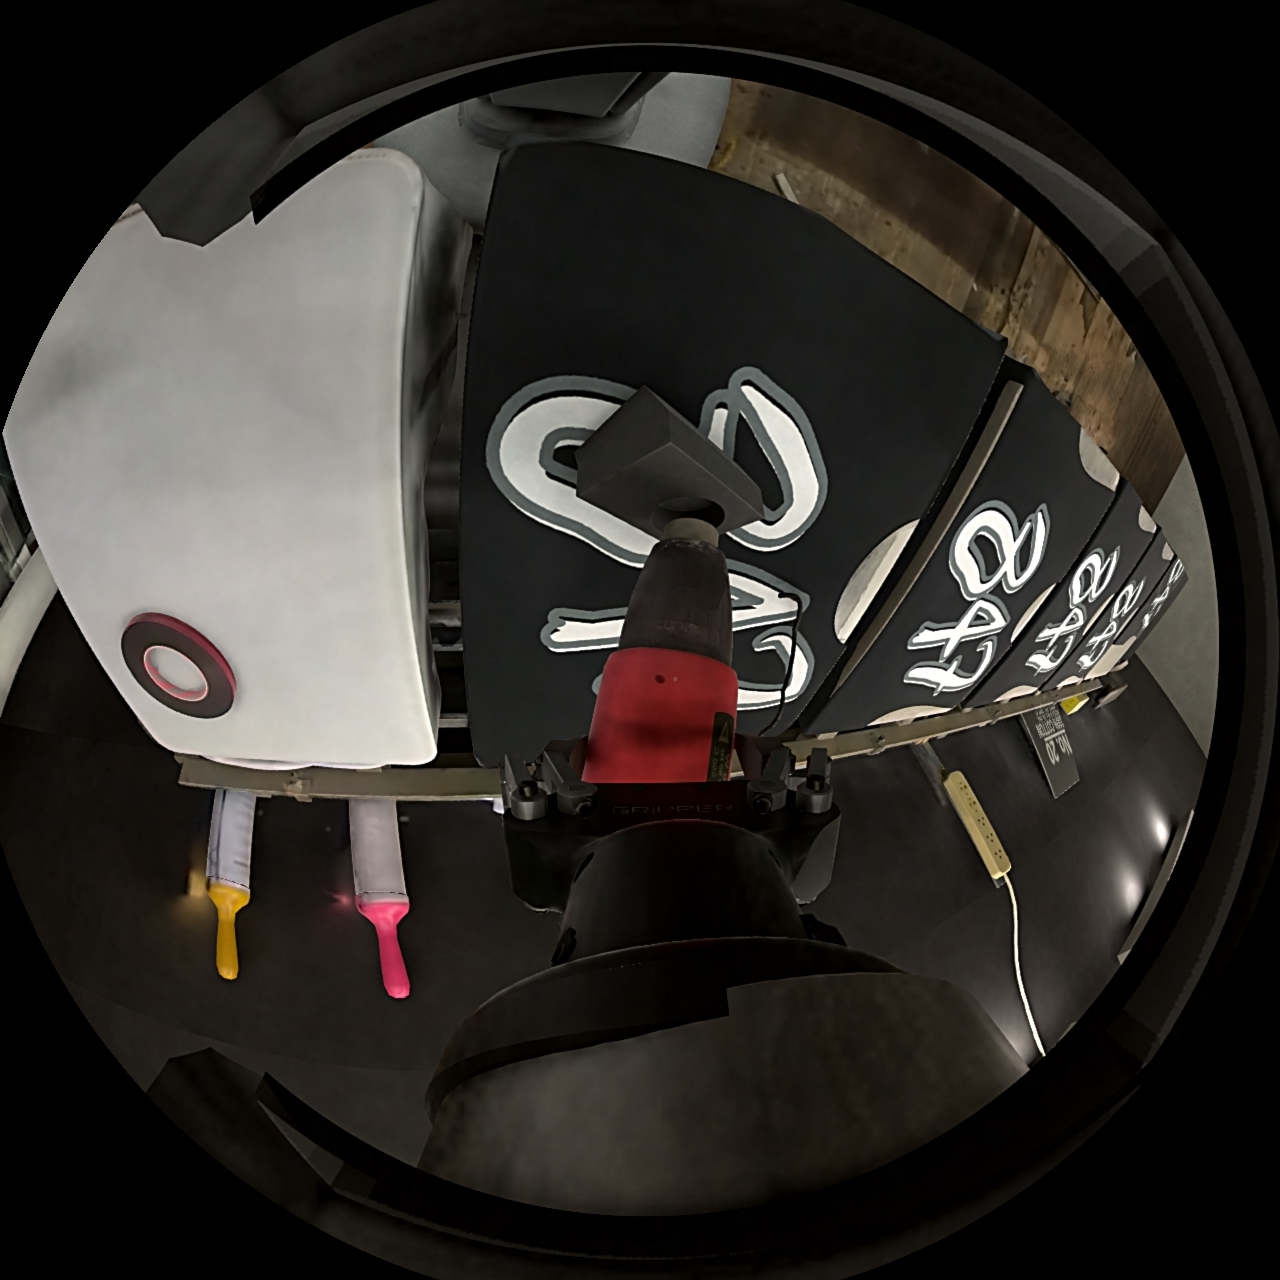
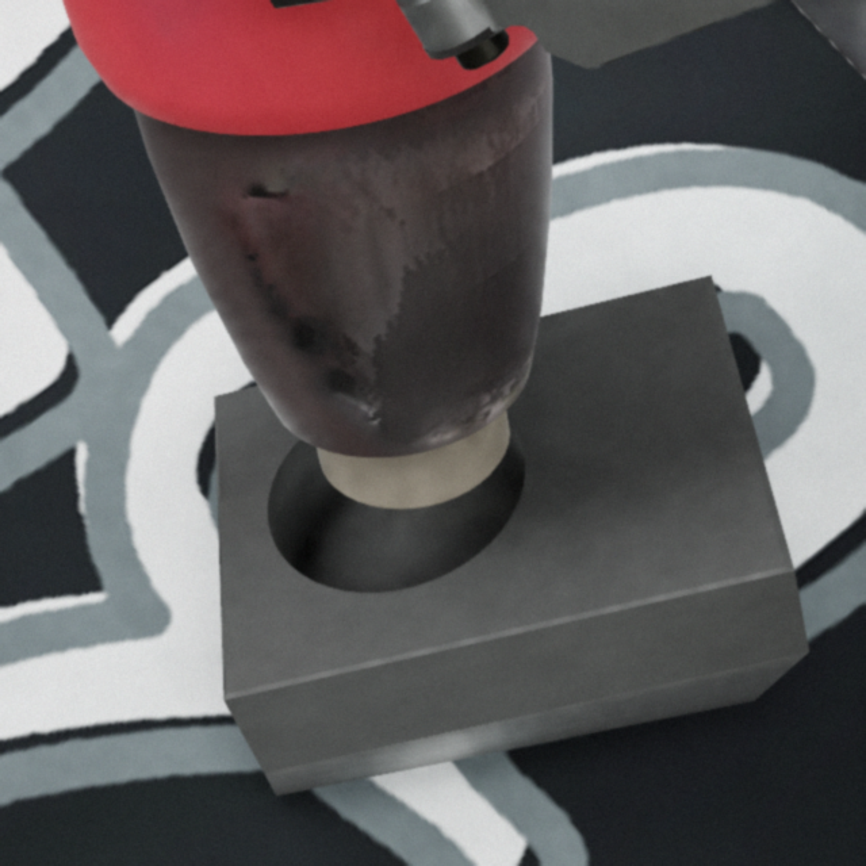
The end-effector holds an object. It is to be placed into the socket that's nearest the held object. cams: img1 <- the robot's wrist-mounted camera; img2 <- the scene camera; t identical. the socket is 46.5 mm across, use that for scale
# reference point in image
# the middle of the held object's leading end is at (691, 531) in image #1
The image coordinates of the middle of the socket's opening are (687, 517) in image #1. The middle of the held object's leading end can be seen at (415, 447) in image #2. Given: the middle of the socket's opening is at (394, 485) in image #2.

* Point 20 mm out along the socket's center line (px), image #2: (365, 410)
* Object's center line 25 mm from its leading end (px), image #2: (391, 328)
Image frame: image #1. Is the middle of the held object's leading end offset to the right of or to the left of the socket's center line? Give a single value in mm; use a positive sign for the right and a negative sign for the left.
2
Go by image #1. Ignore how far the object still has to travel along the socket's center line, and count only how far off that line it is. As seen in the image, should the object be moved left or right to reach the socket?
Left
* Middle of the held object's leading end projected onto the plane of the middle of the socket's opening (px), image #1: (690, 509)
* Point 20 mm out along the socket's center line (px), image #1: (689, 545)
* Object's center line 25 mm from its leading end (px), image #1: (686, 569)
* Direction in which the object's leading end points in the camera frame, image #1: [0.16, -0.95, 0.27]
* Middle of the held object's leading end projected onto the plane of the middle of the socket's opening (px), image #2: (437, 507)
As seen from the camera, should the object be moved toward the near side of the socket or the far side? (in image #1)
far
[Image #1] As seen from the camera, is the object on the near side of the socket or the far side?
near
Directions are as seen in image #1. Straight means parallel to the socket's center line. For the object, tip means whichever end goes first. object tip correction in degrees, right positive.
-10
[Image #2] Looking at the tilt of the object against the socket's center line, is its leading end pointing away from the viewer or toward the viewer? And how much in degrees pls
6 degrees toward
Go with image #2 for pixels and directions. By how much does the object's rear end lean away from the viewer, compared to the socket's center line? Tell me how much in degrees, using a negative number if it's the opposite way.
6
